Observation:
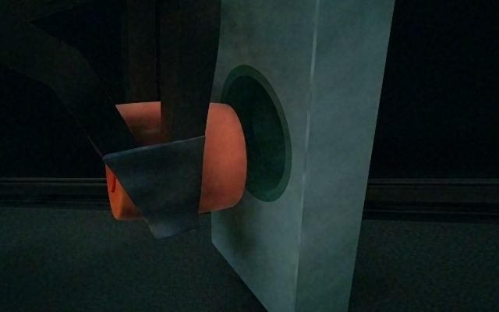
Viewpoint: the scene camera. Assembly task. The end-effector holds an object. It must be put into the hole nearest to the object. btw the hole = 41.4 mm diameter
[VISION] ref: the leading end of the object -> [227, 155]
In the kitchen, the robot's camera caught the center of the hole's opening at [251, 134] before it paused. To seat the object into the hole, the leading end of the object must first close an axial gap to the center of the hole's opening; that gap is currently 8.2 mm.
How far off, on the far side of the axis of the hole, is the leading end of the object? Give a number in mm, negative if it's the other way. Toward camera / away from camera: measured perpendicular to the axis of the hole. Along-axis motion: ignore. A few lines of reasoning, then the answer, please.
Leading end at [227, 155], hole at [251, 134]
Gap along the axis ≈ 8.2 mm
Pushed straight in, it lands at [247, 150]
Its miss has a component of 7.6 px away from the camera
Scale that way ≈ 1.3 px/mm
Offset = 7.6 / 1.3 = 5.8 mm
=> 5.8

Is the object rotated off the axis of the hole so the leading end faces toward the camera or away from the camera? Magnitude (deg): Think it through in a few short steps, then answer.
If it were straight, the object would be seen about 66° from end-on
It's seen about 70° from end-on
Its tail end leans 70 - 66 = 4° away from the camera, so its leading end points toward the camera
=> 4° toward
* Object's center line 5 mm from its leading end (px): [214, 156]
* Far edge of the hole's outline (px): [227, 141]
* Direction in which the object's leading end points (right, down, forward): [0.92, -0.06, 0.39]
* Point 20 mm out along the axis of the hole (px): [199, 147]
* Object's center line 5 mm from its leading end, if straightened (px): [214, 158]
